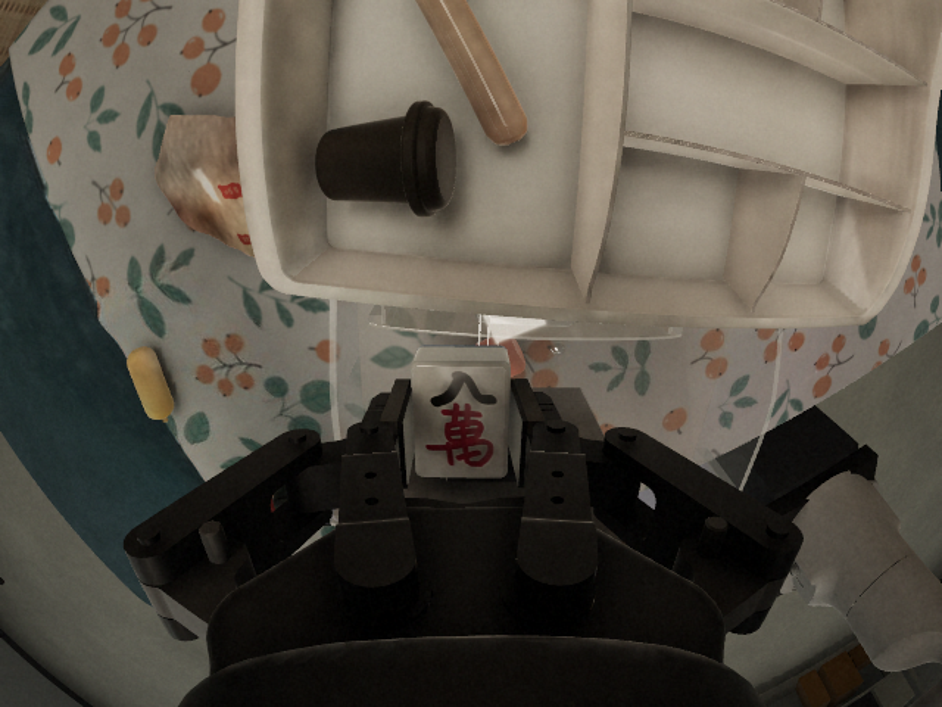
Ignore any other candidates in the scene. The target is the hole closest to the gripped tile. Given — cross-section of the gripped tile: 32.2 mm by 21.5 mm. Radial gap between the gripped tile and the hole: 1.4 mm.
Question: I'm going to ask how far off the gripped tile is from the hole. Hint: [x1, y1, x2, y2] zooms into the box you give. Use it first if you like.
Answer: [320, 280, 620, 580]
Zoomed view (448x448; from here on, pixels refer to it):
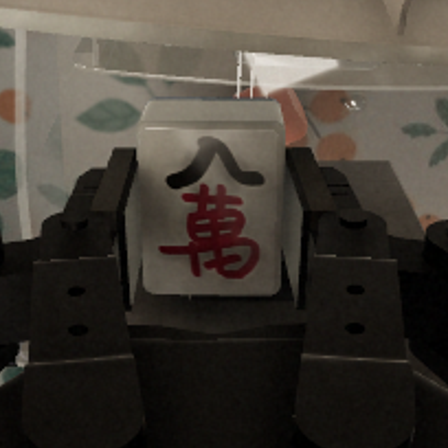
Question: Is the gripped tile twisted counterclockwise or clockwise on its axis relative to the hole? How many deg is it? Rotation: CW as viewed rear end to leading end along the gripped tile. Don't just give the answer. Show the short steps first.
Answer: Across its leading end, its midline runs from [149, 273] to [276, 275]
Matched to the hole, that would run from [149, 275] to [276, 273]
So it's rolled about 2° clockwise
So: Clockwise, 2°
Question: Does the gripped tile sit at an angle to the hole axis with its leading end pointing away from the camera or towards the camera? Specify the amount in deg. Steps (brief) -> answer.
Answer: Leading end at [213, 275]
30 mm back along its center line: [212, 162]
If it were straight, that would be at [215, 169]
The difference has a component of 7.9 px away from the camera
At about 2.06 px/mm, that's 7.9 / 2.06 = 3.8 mm
Its rear end leans asin(3.8 / 30) = 7° that way, so its leading end points towards the camera
So: Towards, 7°
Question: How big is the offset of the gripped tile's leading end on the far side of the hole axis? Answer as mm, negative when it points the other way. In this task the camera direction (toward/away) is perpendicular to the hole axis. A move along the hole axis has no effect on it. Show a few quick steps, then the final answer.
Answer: Leading end at [213, 275], hole at [258, 272]
Gap along the axis ≈ 2.6 mm
Pushed straight in, it lands at [212, 283]
Its miss has a component of 13.0 px towards the camera
Scale that way ≈ 2.38 px/mm
Offset = 13.0 / 2.38 = 5.5 mm
So: -5.5
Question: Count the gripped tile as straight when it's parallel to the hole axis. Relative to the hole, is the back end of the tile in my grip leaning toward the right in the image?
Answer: No
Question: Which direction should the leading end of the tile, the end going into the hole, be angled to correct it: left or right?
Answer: left
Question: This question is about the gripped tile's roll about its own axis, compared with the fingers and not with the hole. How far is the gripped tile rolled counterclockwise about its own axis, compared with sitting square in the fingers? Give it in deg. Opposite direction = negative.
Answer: -2
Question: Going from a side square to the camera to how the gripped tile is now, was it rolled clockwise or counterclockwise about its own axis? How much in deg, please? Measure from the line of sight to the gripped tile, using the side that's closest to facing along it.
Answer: Clockwise, 2°
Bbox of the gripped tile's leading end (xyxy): [144, 253, 279, 297]
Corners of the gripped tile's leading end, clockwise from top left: [154, 253], [274, 254], [279, 297], [144, 296]
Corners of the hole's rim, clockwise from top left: [190, 244], [318, 245], [332, 300], [188, 301]
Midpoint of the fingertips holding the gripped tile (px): [212, 196]
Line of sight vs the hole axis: 53°
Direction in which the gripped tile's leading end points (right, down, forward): [0.00, 0.96, 0.28]
